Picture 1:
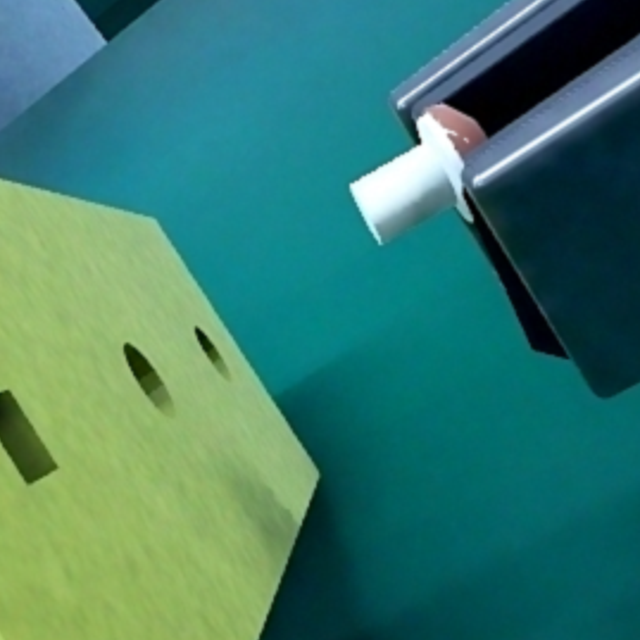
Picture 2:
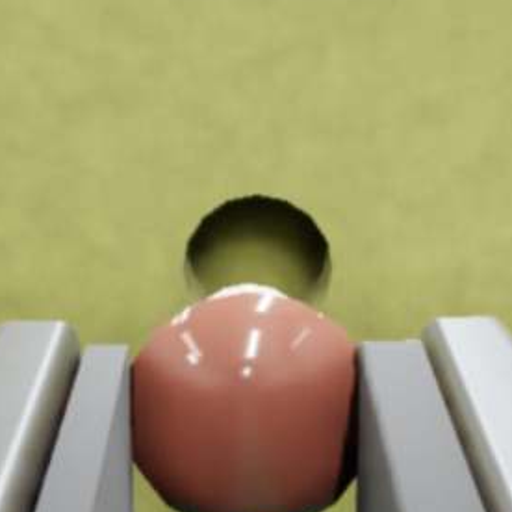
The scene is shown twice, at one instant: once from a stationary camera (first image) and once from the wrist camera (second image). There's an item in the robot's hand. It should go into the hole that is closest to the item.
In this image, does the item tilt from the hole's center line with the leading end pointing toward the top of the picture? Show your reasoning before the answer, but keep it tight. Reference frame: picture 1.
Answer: Leading end at [365, 215]
10 mm back along its center line: [462, 161]
If it were straight, that would be at [458, 153]
The difference has a component of 9.0 px toward the bottom of the picture
At about 10.38 px/mm, that's 9.0 / 10.38 = 0.9 mm
Its back end leans asin(0.9 / 10) = 5° that way, so its leading end points toward the top of the picture
Answer: Yes
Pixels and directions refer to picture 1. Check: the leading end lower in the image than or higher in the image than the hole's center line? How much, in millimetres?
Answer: 2.0 mm higher
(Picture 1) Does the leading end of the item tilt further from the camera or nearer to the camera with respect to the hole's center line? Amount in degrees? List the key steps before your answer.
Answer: Leading end at [365, 215]
10 mm back along its center line: [462, 161]
If it were straight, that would be at [458, 153]
The difference has a component of 0.7 px further from the camera
At about 1.18 px/mm, that's 0.7 / 1.18 = 0.6 mm
Its back end leans asin(0.6 / 10) = 3° that way, so its leading end points nearer to the camera
Answer: 3° nearer
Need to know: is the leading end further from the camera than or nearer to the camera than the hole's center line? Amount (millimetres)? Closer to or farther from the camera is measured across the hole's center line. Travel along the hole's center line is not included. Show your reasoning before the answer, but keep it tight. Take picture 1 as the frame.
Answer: Picture 1: leading end at [365, 215], hole at [149, 380]
Picture 2: leading end at [249, 344], hole at [257, 269]
Let g be the gap along the axis, d the offset away from picture 1's camera, and s the offset downward in picture 1
s ≈ -2.0 mm
In picture 1 it looks 26.8 mm out along the axis: 0.97 g + 0.23 d = 26.8
In picture 2 it looks -0.5 mm across the axis (right is positive): 0.86 d - 0.52 s = -0.5
Solving: g = 28.1 mm, d = -1.8 mm
Answer: 1.8 mm nearer
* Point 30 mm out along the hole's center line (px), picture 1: [394, 220]
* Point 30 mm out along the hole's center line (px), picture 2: [259, 404]
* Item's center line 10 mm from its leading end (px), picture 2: [250, 422]
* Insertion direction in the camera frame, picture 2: [-0.03, -0.36, 0.93]
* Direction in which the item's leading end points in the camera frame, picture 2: [-0.04, -0.45, 0.89]
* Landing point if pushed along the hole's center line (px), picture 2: [249, 229]
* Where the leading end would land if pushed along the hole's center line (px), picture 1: [136, 367]
